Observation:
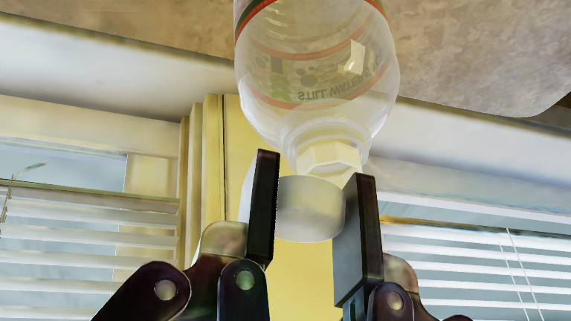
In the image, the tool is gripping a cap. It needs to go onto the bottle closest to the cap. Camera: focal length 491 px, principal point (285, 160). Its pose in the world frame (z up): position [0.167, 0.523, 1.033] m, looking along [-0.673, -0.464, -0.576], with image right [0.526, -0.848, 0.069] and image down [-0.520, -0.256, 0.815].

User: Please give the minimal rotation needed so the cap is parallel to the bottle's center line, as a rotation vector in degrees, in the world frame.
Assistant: [6, 7, 0]

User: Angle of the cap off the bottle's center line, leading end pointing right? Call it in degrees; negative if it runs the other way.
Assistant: 9

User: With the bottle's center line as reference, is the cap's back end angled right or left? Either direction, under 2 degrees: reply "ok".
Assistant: left
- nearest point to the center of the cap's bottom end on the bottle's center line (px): (333, 196)
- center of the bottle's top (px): (331, 179)
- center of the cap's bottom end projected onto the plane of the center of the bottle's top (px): (300, 179)

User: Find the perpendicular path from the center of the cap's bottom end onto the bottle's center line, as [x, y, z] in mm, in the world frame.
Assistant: [4.9, -9.2, 0.0]

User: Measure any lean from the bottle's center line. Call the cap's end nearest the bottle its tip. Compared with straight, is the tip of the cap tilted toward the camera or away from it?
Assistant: The tip is tilted 2° toward the camera.

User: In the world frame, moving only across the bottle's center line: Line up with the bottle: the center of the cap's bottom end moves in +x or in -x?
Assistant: +x

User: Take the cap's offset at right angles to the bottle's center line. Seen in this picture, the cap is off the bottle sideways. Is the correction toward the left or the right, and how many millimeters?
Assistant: Toward the right, 10.2 mm

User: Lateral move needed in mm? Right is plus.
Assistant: 10.2 mm
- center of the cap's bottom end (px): (302, 196)

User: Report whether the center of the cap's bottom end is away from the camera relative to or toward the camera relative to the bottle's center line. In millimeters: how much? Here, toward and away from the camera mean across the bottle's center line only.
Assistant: toward, 1.9 mm
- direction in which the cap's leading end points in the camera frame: [0.09, -0.84, 0.54]
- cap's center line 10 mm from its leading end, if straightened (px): (305, 224)
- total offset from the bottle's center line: 10.4 mm
